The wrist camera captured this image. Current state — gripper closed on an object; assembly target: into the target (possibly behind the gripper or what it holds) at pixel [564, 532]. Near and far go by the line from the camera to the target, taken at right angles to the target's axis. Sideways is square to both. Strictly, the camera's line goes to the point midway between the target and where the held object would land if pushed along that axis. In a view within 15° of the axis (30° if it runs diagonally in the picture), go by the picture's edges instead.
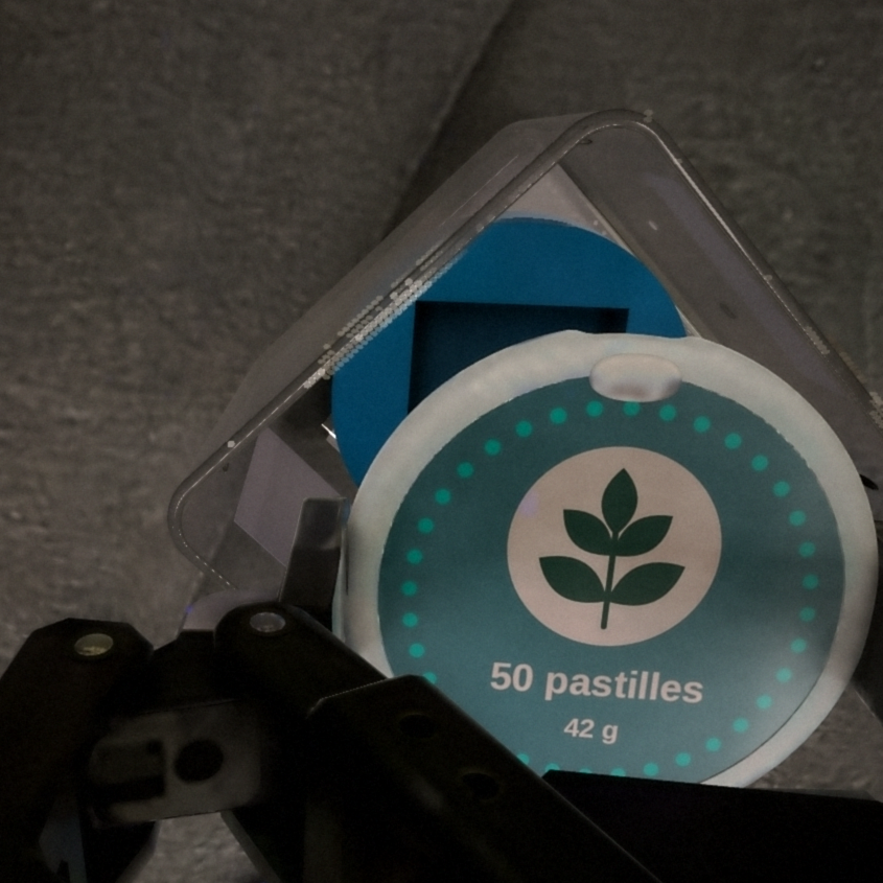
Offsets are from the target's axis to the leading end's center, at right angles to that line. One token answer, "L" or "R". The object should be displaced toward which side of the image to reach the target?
L

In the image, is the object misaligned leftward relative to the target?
No

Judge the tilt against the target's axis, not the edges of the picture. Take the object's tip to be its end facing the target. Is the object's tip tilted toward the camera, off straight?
No.

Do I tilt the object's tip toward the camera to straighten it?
Yes.

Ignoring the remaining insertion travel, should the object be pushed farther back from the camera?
Yes.

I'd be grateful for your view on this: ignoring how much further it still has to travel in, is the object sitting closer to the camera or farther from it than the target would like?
closer
